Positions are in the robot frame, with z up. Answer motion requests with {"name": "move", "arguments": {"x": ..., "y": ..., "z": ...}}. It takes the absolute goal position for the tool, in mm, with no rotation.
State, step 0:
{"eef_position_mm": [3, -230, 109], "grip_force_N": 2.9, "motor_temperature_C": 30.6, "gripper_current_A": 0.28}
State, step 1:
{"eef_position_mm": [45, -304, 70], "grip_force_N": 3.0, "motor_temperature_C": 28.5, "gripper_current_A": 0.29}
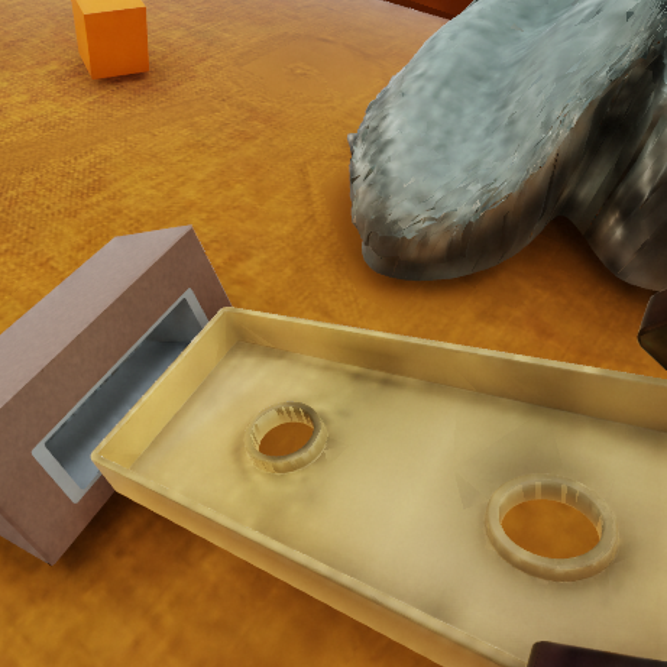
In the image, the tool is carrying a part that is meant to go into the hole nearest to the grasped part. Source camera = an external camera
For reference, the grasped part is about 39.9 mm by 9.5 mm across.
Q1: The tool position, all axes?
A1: [45, -304, 70]
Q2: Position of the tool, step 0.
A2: [3, -230, 109]
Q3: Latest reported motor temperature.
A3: 28.5 C
